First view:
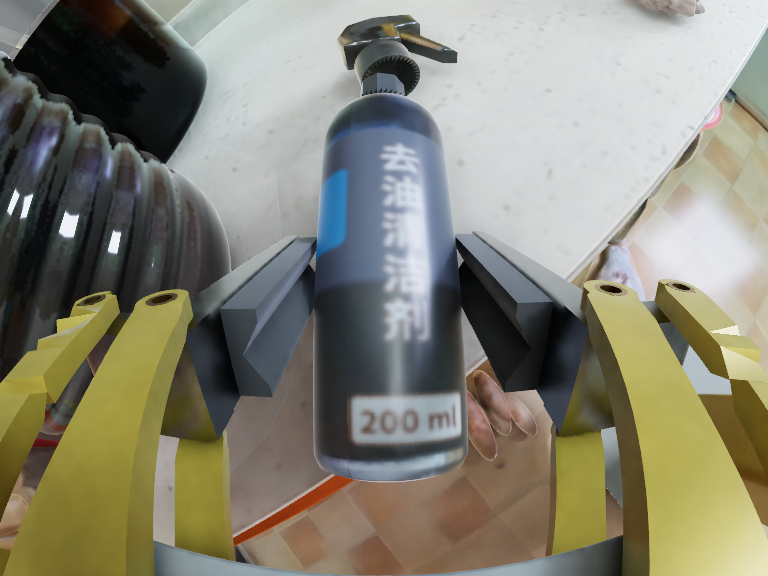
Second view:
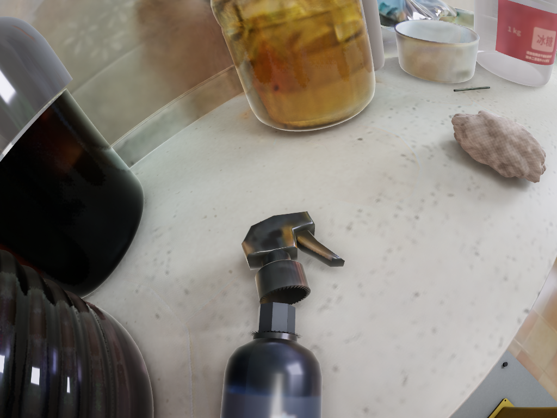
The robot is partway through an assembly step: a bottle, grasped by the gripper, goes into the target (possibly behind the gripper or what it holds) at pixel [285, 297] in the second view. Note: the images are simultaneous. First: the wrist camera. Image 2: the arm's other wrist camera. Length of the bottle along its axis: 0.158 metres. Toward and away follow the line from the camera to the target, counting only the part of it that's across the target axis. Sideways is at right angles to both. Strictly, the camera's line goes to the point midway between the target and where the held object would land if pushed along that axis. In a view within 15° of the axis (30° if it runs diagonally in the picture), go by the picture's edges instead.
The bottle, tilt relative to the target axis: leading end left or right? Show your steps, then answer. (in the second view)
Leading end at (276,308)
50 mm back along its center line: (272,397)
If it were straight, that would be at (298,395)
The difference has a component of 26.1 px left
At about 2.02 px/mm, that's 26.1 / 2.02 = 12.9 mm
Its tail end leans asin(12.9 / 50) = 15° that way, so its leading end points right
So: Right
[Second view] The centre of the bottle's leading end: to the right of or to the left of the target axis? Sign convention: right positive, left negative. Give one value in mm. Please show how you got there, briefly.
Leading end at (276,308), target at (285,297)
Gap along the axis ≈ 5.0 mm
Pushed straight in, it lands at (274,299)
Its miss has a component of 10.8 px left
Scale that way ≈ 1.77 px/mm
Offset = 10.8 / 1.77 = 6.1 mm
So: -6.1
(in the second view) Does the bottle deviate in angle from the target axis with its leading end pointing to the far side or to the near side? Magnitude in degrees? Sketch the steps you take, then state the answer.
If it were straight, the bottle would be seen about 70° from end-on
It's seen about 73° from end-on
Its tail end leans 73 - 70 = 3° to the far side, so its leading end points to the near side
So: Near side, 3°
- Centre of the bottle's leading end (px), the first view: (382,88)
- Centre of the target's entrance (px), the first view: (391,80)
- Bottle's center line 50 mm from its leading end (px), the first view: (384,171)
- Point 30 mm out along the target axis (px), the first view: (411,118)
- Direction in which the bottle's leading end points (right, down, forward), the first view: [-0.02, -0.96, 0.28]
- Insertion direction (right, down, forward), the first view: [-0.27, -0.90, 0.33]
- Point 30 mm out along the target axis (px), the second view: (298,347)
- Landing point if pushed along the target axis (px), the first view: (379,82)
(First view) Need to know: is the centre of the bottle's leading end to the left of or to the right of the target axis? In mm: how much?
Left, 5.9 mm
